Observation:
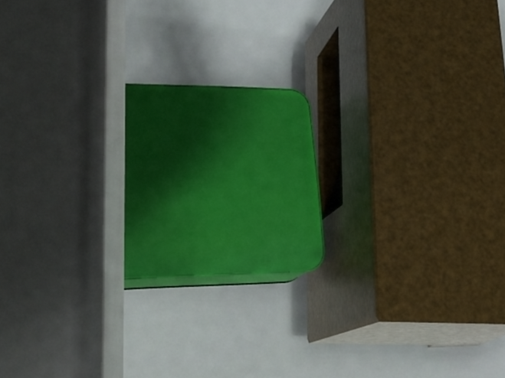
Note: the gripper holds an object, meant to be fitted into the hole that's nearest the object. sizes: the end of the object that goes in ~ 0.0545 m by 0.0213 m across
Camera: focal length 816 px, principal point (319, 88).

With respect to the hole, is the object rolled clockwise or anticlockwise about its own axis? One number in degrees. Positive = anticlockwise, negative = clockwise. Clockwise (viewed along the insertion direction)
0
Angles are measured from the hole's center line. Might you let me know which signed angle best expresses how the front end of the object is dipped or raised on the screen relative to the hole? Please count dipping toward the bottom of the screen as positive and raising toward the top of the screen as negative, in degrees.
-4°
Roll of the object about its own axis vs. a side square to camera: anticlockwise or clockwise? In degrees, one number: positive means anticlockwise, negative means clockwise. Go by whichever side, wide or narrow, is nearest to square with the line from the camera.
15
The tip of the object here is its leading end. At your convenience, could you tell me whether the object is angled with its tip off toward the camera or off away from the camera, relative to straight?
Away
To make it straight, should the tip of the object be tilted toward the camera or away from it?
The tip should be tilted 3° toward the camera.
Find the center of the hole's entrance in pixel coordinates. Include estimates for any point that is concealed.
(328, 123)
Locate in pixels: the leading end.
(307, 185)
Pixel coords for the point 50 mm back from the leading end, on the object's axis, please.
(138, 187)
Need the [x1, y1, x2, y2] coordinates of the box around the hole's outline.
[316, 25, 342, 222]
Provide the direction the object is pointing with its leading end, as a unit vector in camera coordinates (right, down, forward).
[0.94, 0.03, 0.33]
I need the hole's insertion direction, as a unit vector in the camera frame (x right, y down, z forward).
[0.96, 0.10, 0.28]
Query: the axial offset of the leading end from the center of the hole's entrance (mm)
4.9 mm
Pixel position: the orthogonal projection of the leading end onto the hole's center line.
(313, 122)
